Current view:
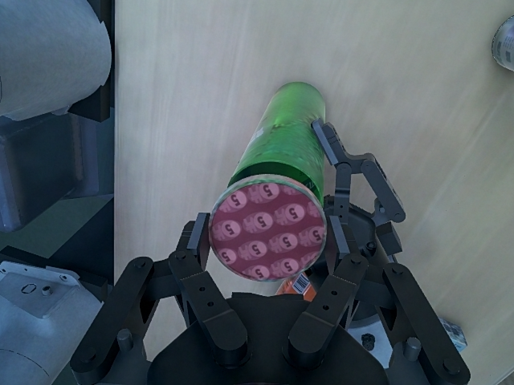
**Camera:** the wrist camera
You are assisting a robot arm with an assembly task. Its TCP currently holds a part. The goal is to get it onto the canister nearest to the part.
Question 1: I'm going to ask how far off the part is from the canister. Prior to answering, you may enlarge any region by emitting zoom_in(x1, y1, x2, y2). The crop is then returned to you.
zoom_in(170, 140, 340, 310)
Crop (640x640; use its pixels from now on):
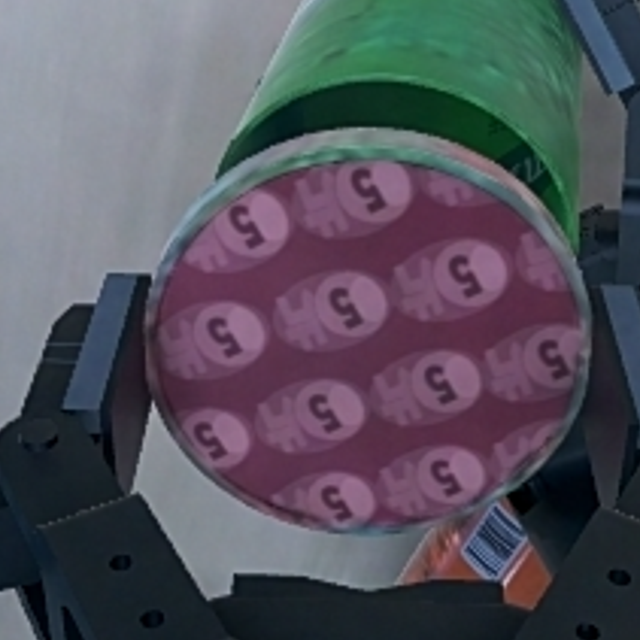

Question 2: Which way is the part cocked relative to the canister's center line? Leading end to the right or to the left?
Left

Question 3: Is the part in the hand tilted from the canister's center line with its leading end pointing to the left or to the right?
Left

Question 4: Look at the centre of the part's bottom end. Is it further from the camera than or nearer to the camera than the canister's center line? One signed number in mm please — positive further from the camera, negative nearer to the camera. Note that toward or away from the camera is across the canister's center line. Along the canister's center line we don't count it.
1

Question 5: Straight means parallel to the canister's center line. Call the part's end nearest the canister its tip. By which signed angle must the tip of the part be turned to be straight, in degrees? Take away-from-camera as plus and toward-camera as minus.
-8.5°

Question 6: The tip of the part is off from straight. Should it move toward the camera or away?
toward
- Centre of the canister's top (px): (388, 243)
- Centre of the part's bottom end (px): (366, 330)
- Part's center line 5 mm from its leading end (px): (366, 346)
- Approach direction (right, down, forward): [0.19, -0.51, 0.84]

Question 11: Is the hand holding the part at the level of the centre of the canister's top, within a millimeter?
No
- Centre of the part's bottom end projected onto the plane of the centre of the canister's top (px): (388, 247)
